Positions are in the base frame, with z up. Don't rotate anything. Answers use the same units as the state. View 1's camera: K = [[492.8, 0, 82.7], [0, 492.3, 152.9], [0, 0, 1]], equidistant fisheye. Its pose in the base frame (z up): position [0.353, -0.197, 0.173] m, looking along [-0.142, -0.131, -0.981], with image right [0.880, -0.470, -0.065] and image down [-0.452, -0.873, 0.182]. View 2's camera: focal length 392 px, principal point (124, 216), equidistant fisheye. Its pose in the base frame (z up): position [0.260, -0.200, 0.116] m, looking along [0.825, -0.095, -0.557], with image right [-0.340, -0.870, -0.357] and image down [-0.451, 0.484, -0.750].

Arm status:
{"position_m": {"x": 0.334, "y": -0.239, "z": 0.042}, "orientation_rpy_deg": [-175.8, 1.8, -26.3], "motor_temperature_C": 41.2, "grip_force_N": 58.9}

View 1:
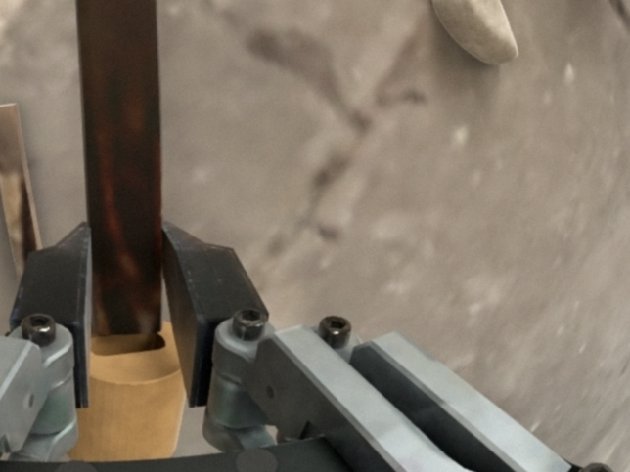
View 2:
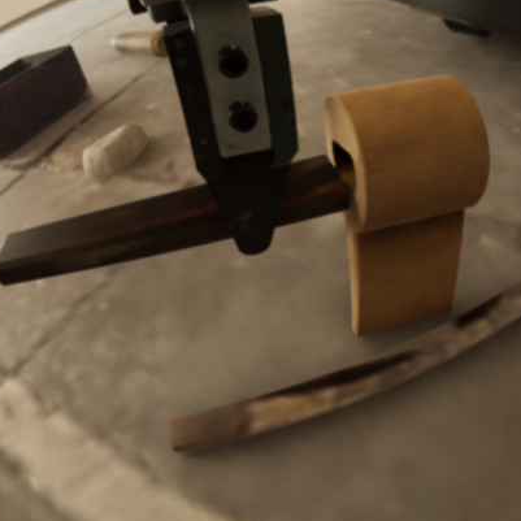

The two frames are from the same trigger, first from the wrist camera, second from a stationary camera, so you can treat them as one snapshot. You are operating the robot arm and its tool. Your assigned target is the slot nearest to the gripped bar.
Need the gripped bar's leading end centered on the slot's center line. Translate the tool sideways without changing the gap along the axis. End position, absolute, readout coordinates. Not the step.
{"x": 0.334, "y": -0.239, "z": 0.047}
